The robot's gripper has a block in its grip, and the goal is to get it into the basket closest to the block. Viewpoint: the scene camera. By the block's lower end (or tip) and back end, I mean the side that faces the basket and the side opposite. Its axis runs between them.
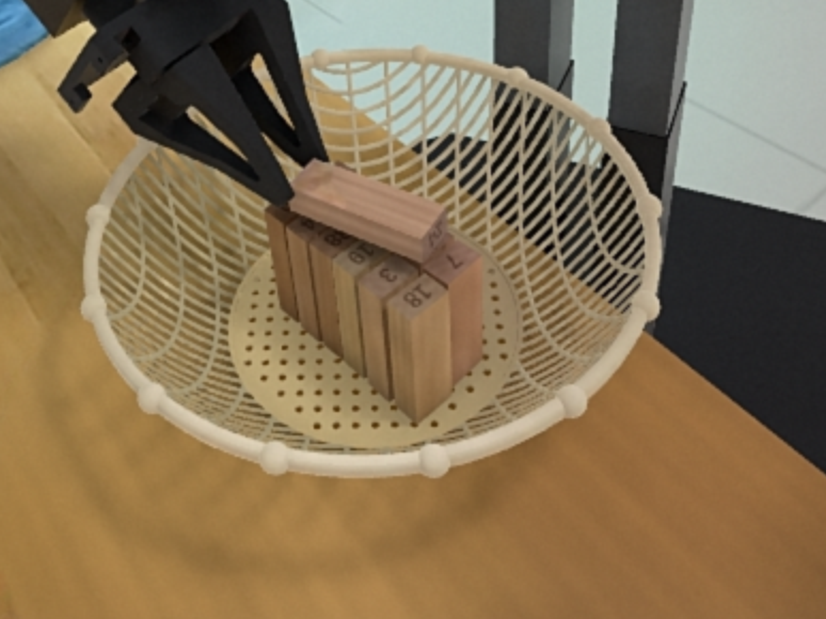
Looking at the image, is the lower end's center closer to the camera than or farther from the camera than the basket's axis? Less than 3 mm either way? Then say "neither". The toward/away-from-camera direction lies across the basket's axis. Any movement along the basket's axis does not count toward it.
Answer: closer
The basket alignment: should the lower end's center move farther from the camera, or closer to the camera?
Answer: farther
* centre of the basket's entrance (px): (363, 207)
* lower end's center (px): (367, 220)
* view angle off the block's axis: 46°
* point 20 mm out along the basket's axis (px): (359, 173)
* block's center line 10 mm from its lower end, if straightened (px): (365, 202)
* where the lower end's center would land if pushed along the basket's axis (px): (367, 225)
